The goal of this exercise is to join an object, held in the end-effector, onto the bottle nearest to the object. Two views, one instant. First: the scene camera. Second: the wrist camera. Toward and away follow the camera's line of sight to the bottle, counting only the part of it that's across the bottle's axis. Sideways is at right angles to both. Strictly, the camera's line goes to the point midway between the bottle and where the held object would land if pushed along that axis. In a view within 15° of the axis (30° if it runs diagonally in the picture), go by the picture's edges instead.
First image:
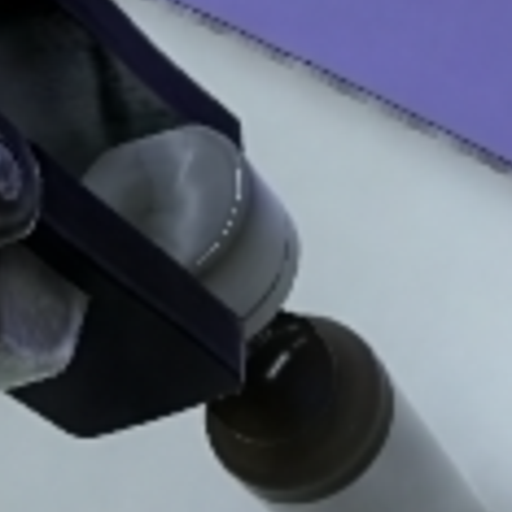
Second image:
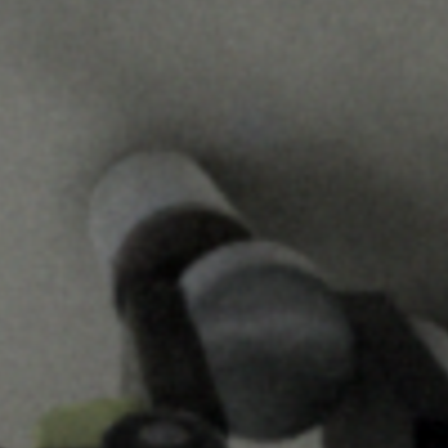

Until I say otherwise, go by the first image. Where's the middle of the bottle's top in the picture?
(261, 368)
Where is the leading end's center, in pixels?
(208, 270)
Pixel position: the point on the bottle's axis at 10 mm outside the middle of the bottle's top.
(227, 330)
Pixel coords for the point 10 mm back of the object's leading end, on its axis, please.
(167, 223)
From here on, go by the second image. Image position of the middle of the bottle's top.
(204, 306)
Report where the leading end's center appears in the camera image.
(250, 325)
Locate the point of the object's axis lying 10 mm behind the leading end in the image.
(265, 348)
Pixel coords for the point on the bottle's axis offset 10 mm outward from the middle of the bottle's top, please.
(215, 326)
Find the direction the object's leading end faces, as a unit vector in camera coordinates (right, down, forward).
[-0.06, -0.16, 0.99]
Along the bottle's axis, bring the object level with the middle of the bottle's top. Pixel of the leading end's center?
(217, 274)
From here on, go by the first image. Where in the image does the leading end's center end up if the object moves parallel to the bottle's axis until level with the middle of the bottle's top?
(297, 373)
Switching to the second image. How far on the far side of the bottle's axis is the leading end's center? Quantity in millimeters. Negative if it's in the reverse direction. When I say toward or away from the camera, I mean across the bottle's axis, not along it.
-3.1
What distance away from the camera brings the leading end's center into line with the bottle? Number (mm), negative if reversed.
3.1
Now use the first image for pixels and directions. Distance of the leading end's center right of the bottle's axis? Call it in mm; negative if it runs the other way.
2.9
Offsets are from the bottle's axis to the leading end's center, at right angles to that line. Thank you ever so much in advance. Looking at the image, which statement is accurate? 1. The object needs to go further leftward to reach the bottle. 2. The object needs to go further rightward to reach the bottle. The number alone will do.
1
